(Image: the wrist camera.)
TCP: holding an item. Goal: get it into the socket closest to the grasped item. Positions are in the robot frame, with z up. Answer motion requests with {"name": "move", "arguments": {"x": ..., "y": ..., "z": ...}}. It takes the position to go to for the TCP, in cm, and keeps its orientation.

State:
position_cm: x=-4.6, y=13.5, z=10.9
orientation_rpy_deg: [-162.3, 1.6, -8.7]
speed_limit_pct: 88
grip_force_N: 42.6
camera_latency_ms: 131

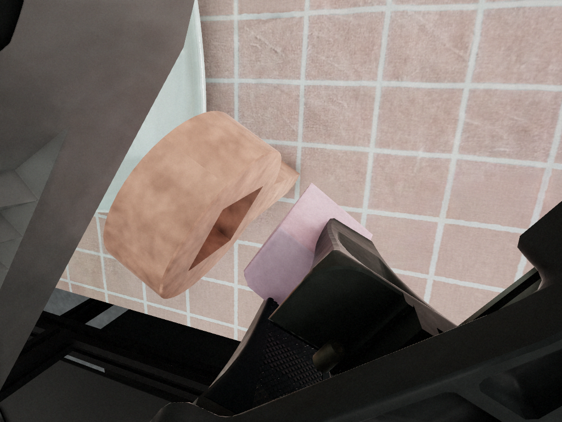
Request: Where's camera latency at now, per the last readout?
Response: 131 ms
